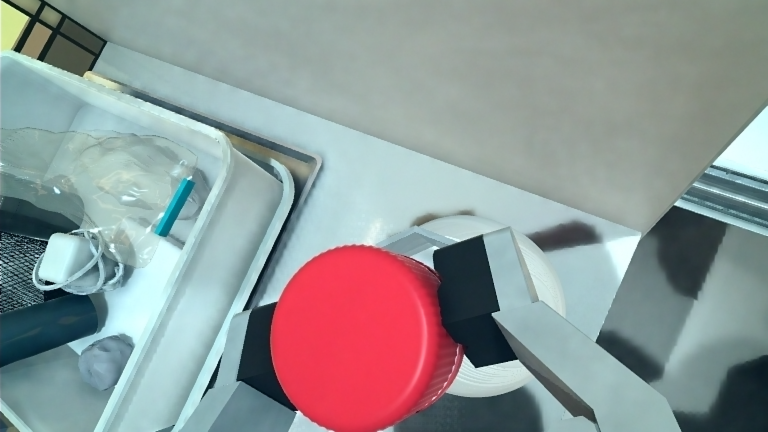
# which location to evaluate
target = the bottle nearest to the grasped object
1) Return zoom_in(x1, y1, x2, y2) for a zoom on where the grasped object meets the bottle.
zoom_in(220, 112, 540, 432)
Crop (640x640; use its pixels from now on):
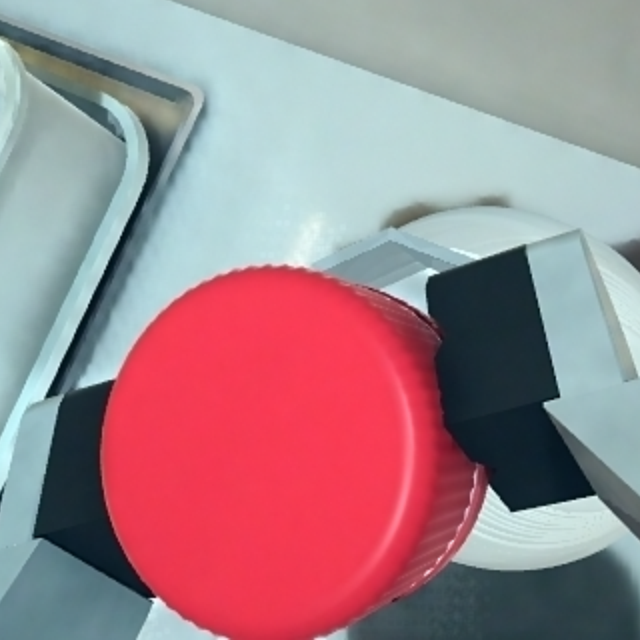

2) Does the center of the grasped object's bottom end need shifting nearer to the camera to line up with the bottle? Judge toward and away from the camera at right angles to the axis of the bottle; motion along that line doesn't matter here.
yes

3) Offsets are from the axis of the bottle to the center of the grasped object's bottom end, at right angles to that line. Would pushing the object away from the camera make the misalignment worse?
Yes

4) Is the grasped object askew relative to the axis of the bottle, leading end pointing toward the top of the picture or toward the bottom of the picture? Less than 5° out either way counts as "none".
none

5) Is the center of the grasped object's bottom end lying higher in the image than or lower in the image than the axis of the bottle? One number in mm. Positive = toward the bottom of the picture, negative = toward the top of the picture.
10

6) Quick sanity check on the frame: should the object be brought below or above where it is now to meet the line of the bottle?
Above
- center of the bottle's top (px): [388, 346]
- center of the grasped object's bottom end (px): [338, 440]
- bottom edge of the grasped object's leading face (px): [316, 602]
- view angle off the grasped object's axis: 19°
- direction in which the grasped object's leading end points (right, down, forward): [0.34, 0.21, 0.91]
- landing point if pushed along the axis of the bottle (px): [351, 440]
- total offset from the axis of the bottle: 11 mm
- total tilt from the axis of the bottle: 1°
